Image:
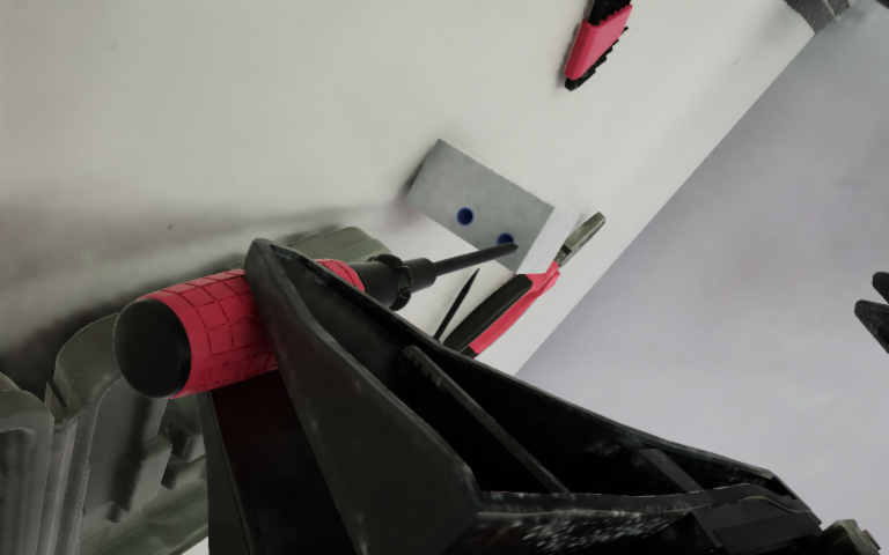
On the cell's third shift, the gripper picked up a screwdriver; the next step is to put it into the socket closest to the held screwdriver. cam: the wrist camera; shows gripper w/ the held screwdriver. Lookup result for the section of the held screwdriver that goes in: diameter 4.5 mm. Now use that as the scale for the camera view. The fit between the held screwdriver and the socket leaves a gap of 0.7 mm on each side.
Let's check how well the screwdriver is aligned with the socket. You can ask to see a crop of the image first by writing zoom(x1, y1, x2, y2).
zoom(460, 180, 580, 300)
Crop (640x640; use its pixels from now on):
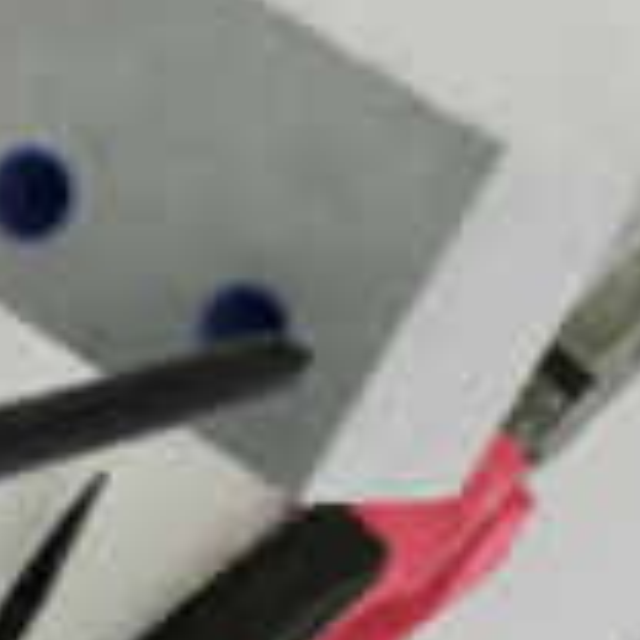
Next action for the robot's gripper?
Swing the screwdriver's back end 8 deg up in the image and 6 deg closer to the camera, pivoting on its leading end. Move the screwdriver 1.3 mm up in the image and 5.8 mm farther from the camera. Then push it straight in.
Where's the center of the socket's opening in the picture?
x=244, y=332
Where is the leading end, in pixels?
x=304, y=356
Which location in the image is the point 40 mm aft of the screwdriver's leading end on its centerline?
x=35, y=431
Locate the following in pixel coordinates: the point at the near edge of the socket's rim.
x=284, y=335
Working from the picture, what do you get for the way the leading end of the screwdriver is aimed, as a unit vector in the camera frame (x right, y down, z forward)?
[0.49, -0.15, 0.86]
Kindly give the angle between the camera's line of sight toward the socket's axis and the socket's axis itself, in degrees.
18 deg
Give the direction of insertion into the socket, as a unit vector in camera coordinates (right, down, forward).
[0.39, -0.01, 0.92]
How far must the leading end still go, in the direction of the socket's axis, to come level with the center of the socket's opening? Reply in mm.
4.2 mm
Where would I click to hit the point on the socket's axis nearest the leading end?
x=225, y=330
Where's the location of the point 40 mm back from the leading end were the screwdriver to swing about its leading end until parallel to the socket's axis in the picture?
x=105, y=339
